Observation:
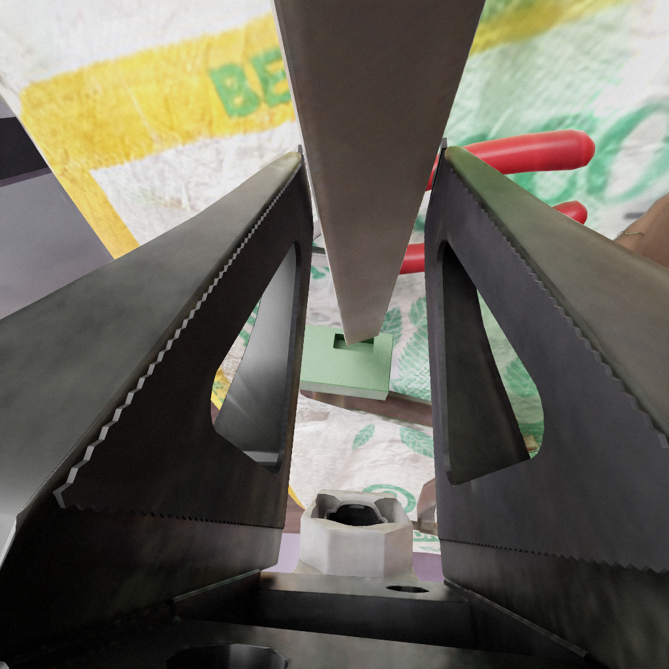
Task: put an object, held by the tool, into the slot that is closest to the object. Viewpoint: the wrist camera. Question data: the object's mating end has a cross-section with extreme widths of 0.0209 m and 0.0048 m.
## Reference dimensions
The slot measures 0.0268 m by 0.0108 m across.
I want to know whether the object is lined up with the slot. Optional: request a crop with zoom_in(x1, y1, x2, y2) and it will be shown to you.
zoom_in(300, 260, 450, 410)
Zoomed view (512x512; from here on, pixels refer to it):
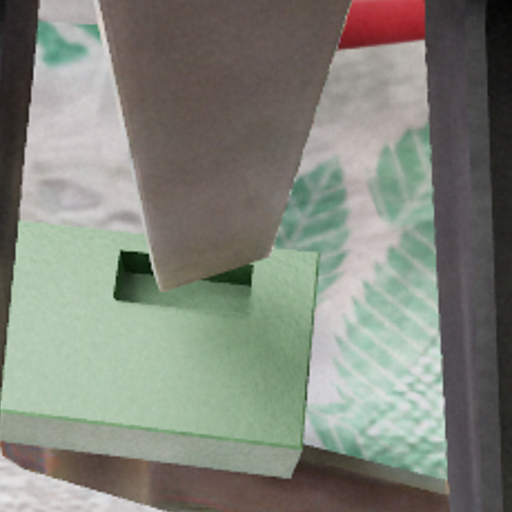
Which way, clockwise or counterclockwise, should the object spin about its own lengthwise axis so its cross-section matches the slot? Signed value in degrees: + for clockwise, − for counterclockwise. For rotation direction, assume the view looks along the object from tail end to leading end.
25
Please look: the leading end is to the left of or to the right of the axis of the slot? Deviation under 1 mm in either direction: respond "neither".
Right
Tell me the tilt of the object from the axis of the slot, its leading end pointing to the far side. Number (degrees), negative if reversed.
7
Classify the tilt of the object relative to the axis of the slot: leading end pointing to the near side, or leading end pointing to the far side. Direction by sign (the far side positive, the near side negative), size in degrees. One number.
7
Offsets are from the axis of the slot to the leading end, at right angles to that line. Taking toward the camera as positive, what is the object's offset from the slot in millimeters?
4.6 mm
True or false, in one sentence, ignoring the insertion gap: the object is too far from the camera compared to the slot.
False, it is not too far from the camera.
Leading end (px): (212,262)
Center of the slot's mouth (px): (183,282)
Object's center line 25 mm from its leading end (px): (213,228)
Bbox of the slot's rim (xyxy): [112, 249, 253, 316]
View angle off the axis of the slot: 18°
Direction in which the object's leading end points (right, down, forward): [0.07, 0.22, 0.97]
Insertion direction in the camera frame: [0.07, 0.34, 0.94]
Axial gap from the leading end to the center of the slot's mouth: 24.6 mm
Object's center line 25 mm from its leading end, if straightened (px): (213,210)
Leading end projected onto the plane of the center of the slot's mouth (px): (211,304)
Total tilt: 7°
